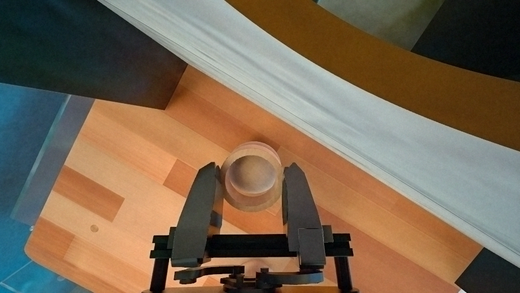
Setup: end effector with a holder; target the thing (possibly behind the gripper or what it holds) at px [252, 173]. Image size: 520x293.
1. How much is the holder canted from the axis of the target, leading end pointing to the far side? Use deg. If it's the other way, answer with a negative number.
0

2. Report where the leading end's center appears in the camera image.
(252, 174)

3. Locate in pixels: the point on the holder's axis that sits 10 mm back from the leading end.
(251, 178)

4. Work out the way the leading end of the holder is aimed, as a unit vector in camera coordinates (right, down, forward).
[0.01, -0.15, 0.99]

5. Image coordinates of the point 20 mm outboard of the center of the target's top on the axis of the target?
(250, 183)

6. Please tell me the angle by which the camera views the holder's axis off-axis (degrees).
16°

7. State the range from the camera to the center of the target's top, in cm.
14.8 cm

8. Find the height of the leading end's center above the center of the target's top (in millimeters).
1.1 mm

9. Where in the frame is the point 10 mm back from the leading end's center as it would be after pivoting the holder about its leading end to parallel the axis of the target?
(251, 178)

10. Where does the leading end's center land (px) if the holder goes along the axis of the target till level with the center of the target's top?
(252, 173)

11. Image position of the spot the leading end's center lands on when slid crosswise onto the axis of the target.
(252, 174)

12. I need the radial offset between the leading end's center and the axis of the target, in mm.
0.3 mm
